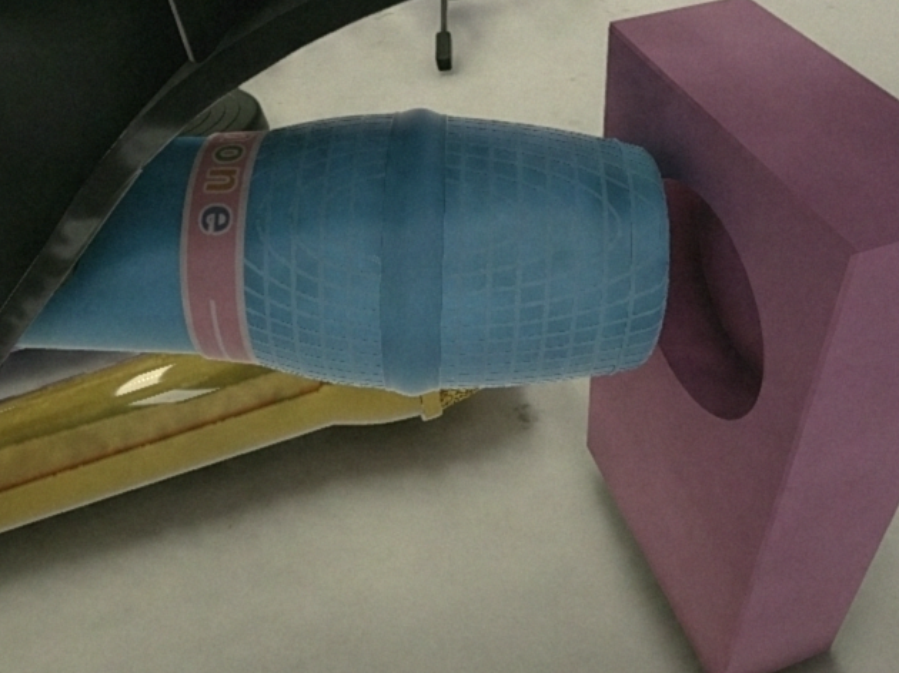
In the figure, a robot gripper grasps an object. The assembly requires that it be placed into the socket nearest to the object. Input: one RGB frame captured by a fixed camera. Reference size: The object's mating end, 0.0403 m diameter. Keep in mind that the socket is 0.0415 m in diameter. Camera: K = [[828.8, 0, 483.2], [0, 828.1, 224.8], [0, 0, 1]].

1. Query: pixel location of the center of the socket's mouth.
(690, 298)
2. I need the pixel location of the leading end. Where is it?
(648, 257)
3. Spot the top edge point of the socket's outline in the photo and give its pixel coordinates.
(654, 181)
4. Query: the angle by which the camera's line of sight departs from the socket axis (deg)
65°
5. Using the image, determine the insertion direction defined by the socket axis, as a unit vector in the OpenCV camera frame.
[0.95, -0.24, 0.22]
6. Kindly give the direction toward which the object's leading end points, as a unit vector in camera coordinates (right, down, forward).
[1.00, 0.03, 0.04]
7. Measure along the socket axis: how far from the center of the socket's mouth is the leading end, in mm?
6.3 mm
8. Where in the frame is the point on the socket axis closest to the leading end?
(656, 308)
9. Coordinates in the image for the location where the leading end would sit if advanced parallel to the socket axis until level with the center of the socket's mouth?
(683, 247)
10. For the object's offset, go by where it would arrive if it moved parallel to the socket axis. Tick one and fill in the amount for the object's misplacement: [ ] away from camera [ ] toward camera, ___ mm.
Toward camera, 3.0 mm
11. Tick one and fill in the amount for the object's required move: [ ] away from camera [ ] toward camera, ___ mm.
Away from camera, 3.0 mm
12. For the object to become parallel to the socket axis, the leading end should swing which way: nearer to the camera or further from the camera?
Further
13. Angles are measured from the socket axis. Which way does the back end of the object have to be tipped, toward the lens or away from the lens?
Toward the lens
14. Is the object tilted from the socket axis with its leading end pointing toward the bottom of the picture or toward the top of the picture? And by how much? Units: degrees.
Down, 17°
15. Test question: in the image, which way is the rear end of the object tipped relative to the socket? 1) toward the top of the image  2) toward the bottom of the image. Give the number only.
1
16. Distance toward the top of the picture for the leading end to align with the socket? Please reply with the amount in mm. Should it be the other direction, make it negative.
-8.5
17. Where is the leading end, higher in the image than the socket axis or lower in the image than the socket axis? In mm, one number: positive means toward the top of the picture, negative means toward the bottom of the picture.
8.5
